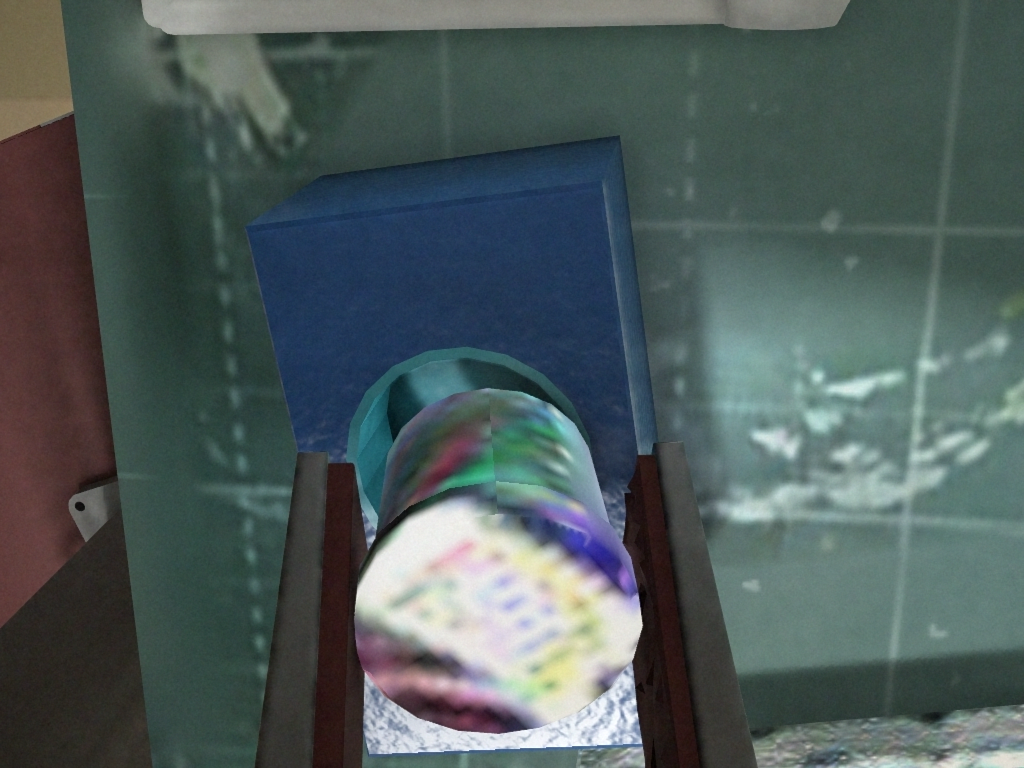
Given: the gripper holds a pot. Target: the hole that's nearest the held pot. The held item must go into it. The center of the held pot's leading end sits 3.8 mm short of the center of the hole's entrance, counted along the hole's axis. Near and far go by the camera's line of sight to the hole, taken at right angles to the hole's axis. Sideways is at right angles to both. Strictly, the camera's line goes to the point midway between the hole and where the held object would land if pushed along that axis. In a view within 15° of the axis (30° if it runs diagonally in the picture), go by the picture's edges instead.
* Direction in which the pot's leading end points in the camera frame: [-0.05, -0.51, 0.86]
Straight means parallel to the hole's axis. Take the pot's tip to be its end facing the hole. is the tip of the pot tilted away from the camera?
no
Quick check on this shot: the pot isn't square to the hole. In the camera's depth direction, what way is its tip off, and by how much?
Toward the camera, 6°
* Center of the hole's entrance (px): (468, 466)
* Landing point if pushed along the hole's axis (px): (493, 465)
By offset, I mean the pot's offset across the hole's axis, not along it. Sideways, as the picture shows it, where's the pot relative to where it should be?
Too far right
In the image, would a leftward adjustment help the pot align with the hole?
Yes
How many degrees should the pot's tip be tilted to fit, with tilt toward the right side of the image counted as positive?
14°
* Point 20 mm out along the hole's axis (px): (439, 533)
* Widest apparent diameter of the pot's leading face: 209 px
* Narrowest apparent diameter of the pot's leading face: 170 px
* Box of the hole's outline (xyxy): [356, 357, 583, 567]
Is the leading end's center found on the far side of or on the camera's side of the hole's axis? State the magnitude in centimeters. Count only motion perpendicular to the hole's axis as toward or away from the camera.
Camera's side, 0.2 cm
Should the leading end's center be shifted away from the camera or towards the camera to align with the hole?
Away
